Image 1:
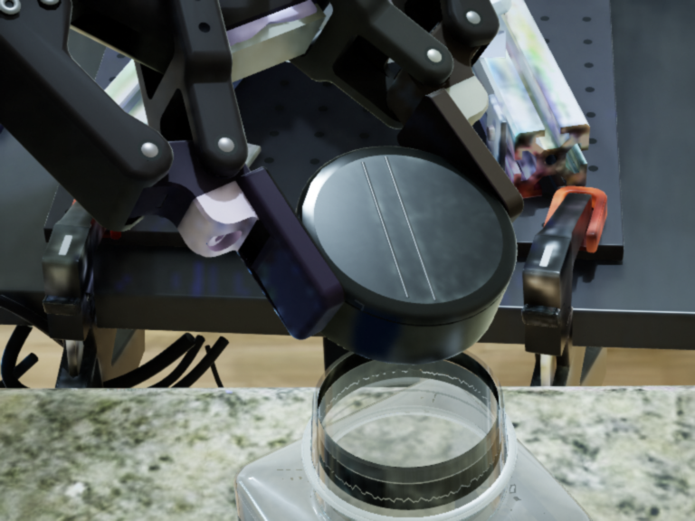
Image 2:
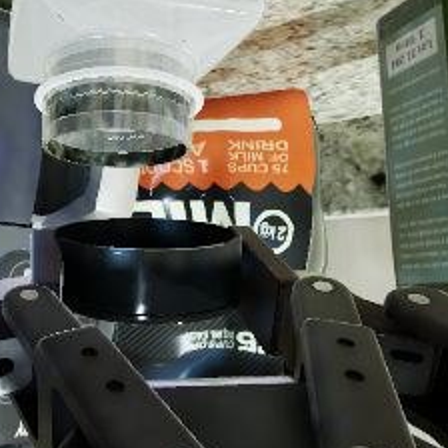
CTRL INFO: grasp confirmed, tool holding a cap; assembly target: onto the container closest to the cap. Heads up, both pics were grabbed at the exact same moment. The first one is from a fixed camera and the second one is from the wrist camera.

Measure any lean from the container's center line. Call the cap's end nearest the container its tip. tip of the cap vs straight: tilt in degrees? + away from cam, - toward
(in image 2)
-17°
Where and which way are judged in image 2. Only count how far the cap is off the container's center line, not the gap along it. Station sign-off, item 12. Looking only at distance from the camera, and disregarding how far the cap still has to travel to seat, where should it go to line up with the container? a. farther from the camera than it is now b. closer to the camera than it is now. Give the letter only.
a
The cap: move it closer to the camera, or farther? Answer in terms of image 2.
Farther
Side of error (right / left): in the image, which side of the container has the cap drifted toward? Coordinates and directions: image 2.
Right
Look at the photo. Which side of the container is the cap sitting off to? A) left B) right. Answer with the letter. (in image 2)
B
